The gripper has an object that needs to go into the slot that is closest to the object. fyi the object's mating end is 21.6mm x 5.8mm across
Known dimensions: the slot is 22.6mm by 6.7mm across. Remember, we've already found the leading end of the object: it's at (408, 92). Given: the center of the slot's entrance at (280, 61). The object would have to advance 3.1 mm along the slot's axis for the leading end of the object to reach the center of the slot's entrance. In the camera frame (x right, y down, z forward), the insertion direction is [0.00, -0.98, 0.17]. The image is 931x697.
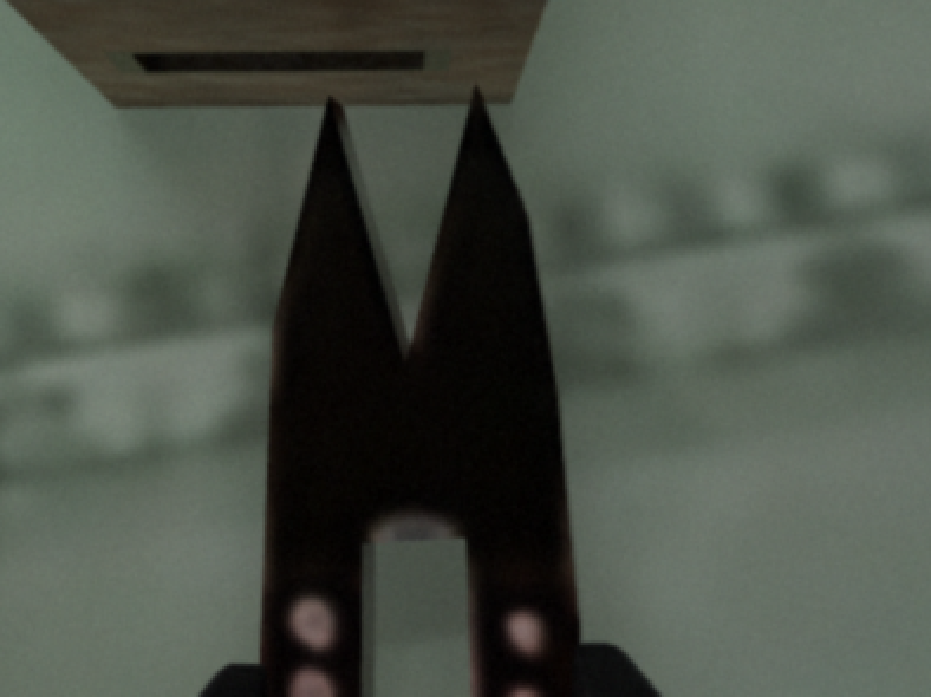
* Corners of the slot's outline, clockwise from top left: (131, 53), (424, 50), (423, 69), (146, 72)
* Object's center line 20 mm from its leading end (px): (413, 357)
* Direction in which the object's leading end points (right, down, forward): [-0.01, -0.99, 0.15]
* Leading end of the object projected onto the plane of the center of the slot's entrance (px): (408, 53)
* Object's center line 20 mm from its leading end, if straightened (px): (410, 357)
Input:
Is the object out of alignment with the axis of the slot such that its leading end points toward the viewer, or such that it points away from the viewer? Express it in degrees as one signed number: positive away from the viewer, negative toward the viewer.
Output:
-1.4
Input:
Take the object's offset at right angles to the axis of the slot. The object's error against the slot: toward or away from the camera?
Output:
Toward
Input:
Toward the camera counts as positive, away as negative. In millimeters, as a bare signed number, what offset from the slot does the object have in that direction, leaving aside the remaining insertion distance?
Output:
3.0
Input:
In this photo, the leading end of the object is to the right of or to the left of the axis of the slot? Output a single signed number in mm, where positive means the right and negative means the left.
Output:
+9.9
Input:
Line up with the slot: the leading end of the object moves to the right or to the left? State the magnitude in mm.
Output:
9.9 mm left
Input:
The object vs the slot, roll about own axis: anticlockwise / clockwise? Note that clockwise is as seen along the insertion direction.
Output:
Anticlockwise
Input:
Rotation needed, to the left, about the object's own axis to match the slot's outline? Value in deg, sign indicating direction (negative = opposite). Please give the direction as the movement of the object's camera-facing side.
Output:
-8.2
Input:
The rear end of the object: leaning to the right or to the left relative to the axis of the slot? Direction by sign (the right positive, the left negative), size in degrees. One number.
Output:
+0.5
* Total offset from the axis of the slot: 10.3 mm
